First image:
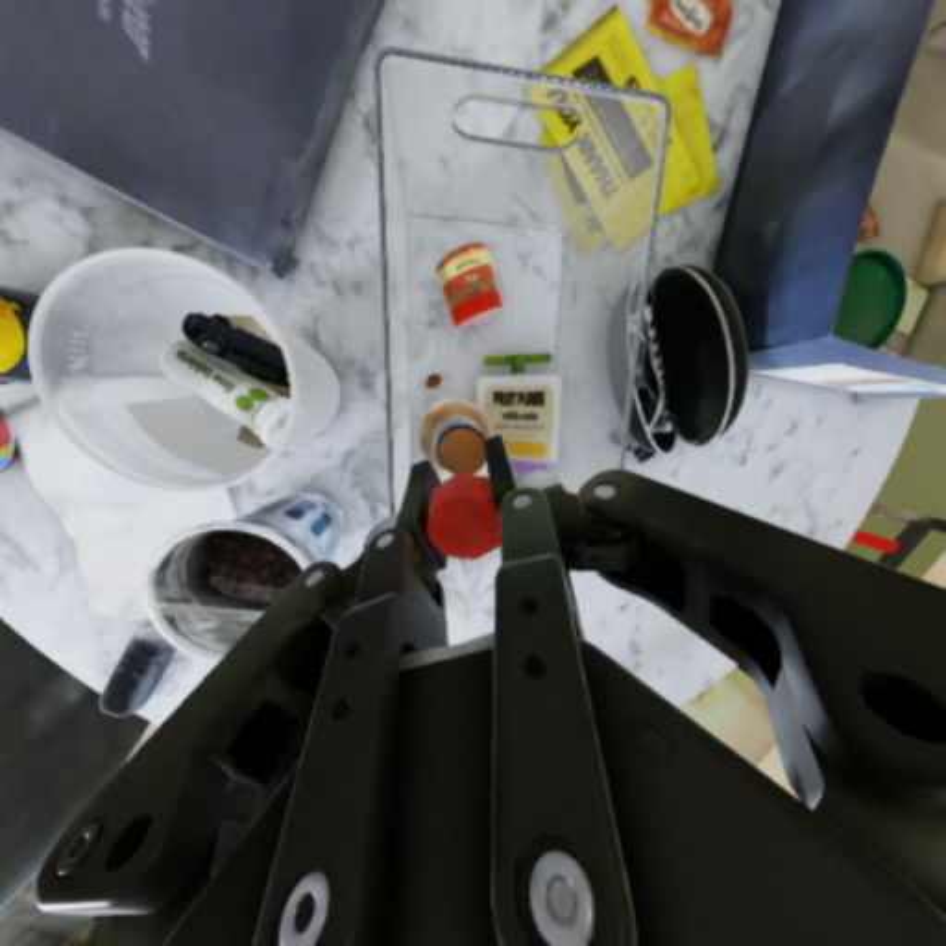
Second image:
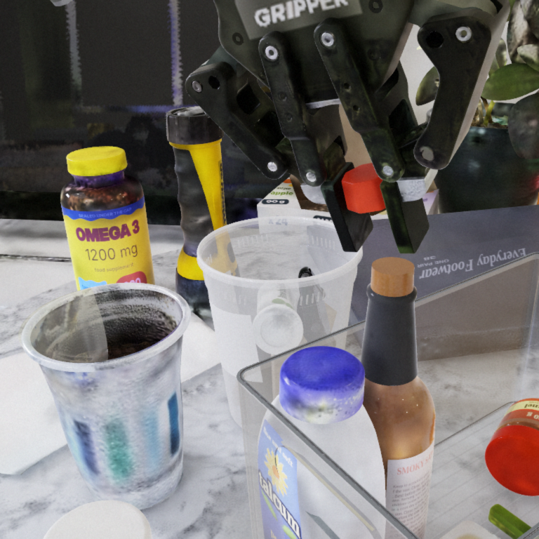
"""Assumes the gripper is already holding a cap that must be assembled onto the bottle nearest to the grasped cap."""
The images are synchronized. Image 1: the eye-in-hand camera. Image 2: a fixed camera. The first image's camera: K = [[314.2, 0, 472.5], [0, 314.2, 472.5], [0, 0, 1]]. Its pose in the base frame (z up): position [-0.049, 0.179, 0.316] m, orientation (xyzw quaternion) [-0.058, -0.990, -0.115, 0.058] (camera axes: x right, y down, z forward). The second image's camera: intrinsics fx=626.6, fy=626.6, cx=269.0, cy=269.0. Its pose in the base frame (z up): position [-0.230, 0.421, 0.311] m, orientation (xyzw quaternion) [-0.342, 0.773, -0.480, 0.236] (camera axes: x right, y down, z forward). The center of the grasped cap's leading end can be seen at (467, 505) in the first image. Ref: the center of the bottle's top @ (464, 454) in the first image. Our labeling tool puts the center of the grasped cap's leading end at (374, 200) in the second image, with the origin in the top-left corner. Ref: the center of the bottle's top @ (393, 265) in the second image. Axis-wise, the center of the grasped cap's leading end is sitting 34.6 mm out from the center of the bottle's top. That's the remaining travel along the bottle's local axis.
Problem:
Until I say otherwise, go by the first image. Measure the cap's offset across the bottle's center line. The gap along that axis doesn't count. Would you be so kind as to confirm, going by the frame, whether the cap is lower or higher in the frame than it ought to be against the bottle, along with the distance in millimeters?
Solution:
Lower, 11.6 mm
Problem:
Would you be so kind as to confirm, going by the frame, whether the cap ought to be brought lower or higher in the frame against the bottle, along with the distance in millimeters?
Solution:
Higher, 11.6 mm
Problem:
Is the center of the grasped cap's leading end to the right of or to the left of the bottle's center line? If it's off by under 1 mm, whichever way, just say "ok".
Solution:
left
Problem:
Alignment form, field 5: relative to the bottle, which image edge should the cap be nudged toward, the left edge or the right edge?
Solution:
Right edge
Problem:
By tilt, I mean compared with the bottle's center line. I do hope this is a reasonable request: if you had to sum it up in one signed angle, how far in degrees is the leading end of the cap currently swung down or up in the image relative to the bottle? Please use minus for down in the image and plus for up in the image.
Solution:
+14°
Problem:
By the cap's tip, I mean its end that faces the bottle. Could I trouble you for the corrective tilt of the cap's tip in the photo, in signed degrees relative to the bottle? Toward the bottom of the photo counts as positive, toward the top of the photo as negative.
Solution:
+14°
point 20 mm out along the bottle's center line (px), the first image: (469, 462)
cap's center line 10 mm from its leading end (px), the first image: (466, 523)
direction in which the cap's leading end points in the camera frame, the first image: [0.01, -0.44, 0.90]
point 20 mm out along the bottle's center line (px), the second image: (395, 226)
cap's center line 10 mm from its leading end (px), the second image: (369, 180)
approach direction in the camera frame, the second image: [0.04, 0.90, 0.43]
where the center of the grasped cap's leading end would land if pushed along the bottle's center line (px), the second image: (371, 270)
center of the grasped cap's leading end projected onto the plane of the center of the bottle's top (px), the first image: (458, 480)
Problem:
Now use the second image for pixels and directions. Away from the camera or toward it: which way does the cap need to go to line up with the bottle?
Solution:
away
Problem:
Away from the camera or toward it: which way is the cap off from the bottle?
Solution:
toward
